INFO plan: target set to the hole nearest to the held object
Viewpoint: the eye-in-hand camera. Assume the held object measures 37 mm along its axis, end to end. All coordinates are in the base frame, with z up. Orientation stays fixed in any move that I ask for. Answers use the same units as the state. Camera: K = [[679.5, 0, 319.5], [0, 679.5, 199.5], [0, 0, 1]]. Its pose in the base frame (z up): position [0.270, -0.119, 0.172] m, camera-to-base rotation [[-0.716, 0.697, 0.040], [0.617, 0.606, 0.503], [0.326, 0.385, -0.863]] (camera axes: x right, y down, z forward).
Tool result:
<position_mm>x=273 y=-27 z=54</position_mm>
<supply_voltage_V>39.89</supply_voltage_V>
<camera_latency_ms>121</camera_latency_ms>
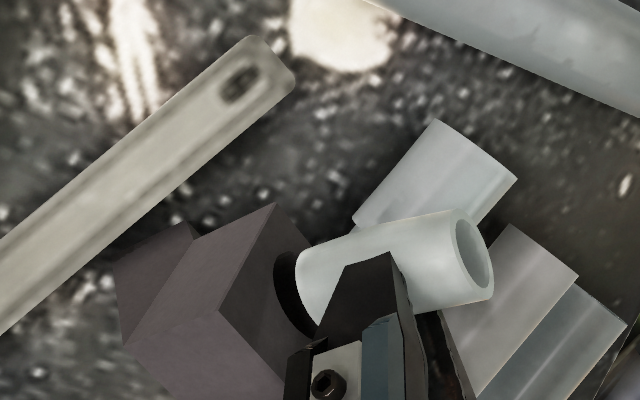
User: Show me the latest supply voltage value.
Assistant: 39.89 V
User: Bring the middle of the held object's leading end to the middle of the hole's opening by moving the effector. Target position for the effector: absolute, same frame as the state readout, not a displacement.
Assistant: x=278 y=-26 z=49
